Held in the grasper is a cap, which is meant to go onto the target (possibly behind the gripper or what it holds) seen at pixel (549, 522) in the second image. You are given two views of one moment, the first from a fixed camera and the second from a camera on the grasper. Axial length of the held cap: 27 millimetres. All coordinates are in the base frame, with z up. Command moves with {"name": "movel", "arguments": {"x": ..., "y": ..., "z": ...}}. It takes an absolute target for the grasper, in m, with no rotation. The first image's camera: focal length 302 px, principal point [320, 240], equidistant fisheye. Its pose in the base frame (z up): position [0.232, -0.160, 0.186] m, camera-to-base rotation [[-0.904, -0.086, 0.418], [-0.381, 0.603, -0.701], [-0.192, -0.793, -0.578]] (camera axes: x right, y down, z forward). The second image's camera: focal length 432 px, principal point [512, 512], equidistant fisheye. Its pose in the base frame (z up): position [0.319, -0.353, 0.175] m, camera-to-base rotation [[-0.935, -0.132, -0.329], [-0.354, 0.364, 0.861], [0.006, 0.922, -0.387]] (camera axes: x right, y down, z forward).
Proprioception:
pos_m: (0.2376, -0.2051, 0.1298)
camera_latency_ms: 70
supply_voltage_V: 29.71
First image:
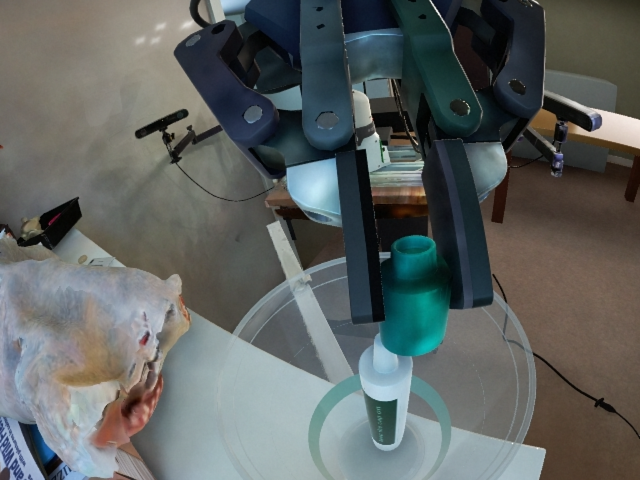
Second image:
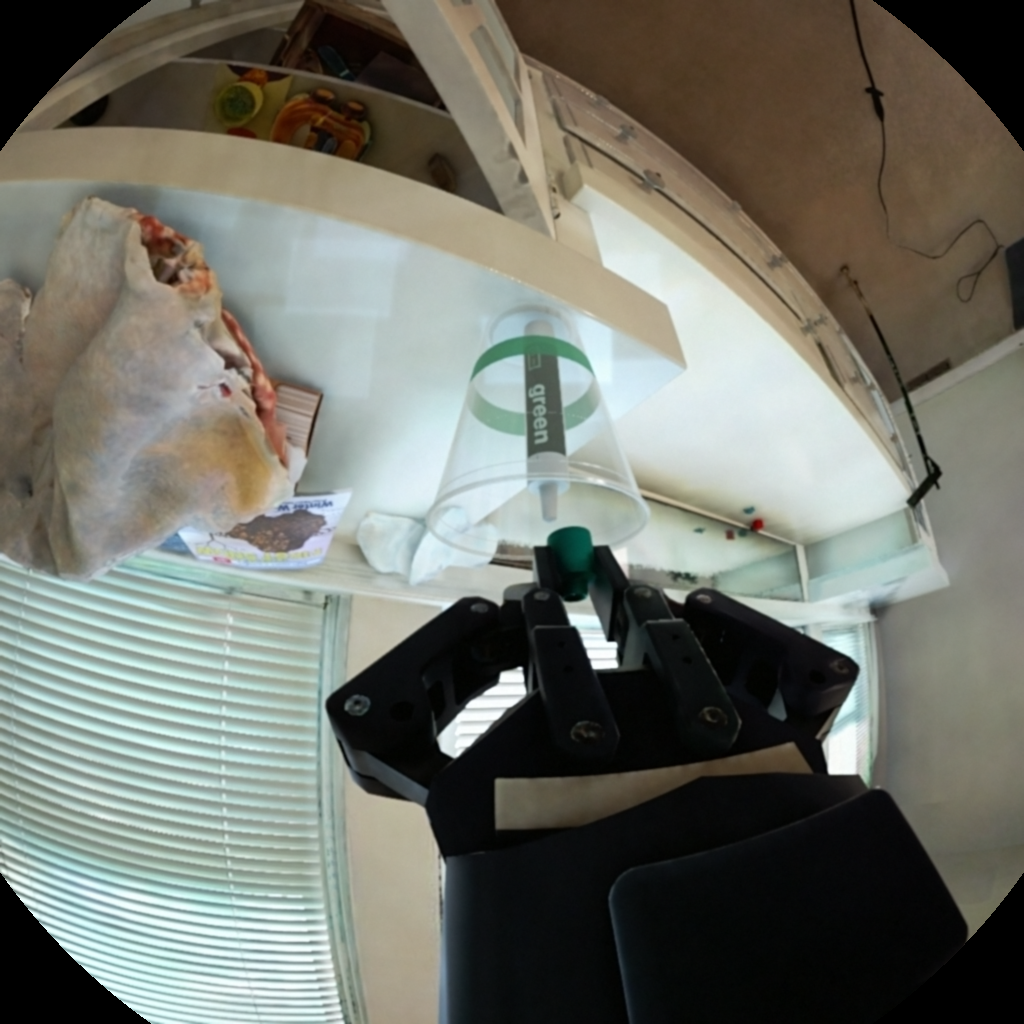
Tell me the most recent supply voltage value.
29.71 V
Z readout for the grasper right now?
0.1298 m
